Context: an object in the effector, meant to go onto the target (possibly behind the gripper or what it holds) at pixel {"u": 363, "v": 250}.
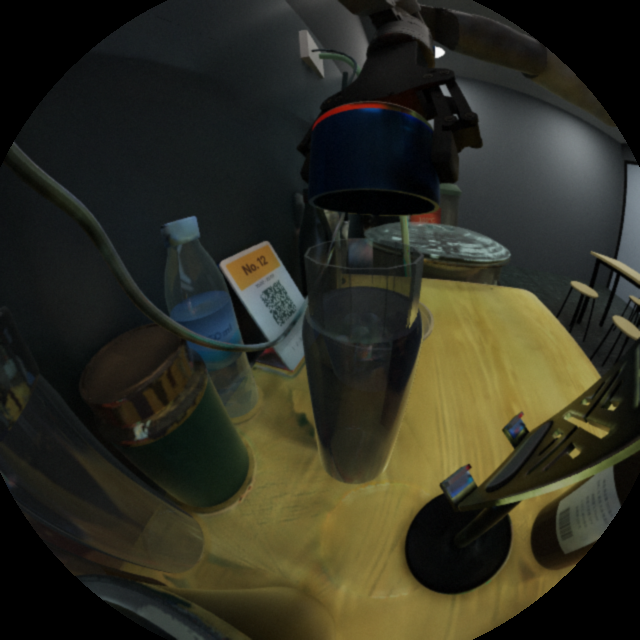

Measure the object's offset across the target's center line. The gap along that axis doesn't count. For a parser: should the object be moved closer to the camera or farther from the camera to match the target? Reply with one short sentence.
It should be moved closer to the camera.

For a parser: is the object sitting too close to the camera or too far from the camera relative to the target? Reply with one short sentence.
It is too far from the camera.

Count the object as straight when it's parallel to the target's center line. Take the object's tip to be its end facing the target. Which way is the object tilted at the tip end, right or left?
Left

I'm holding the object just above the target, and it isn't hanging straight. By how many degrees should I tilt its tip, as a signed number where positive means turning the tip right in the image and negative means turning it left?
2°

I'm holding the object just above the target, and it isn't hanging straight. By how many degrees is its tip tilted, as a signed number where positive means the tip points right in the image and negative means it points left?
-2°

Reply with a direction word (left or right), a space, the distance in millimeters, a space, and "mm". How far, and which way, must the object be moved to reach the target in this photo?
left 5.0 mm

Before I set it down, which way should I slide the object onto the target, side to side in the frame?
Left

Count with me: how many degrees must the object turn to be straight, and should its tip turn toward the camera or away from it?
16 degrees, away from the camera.

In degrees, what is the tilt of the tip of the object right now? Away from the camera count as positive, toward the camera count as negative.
-16°
